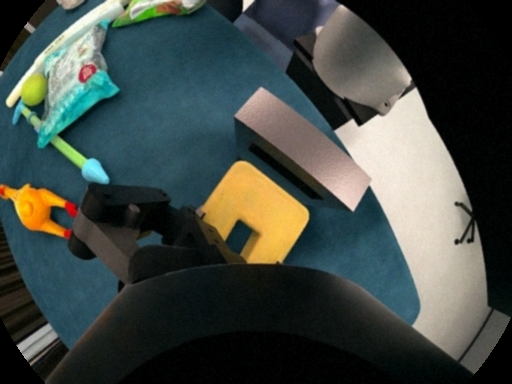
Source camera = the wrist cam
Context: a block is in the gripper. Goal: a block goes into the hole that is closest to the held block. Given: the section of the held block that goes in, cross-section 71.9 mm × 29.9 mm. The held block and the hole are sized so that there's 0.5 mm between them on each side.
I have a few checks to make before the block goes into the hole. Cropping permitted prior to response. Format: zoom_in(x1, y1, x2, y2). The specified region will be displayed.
zoom_in(210, 110, 380, 280)
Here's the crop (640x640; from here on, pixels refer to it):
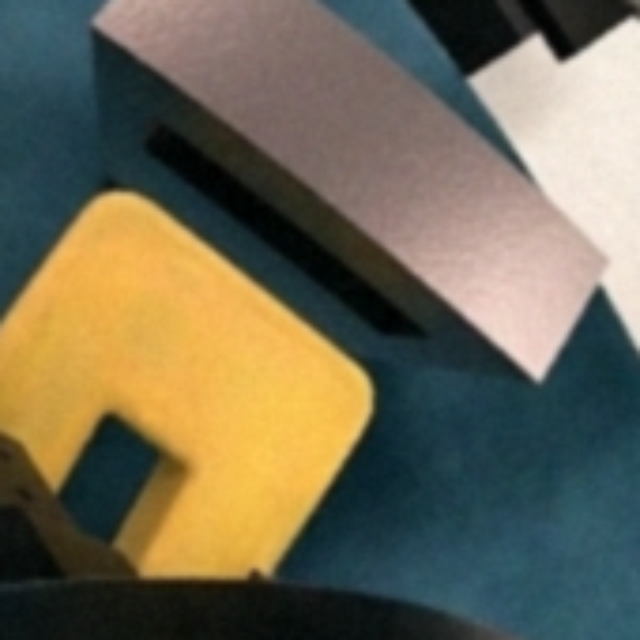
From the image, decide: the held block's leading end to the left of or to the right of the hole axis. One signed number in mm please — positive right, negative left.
-0.3
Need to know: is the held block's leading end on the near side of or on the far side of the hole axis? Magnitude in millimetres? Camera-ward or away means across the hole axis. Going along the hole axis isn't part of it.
Hard to tell from this view: probably between 7.0 mm to the near side and 8.0 mm to the far side. A closer look or another angle would help.
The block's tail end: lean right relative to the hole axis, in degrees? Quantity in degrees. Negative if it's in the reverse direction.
1
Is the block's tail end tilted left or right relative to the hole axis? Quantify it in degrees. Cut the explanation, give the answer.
1 degree right
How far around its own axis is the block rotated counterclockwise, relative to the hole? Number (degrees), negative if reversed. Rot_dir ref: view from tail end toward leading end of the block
-4
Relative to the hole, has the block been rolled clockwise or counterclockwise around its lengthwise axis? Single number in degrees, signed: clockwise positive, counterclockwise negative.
4
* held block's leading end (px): [239, 289]
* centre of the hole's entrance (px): [280, 235]
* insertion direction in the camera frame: [0.60, -0.80, 0.06]
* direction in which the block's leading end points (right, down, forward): [0.58, -0.80, 0.16]
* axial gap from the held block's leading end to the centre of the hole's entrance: 14.9 mm
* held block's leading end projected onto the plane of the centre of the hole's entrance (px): [279, 235]
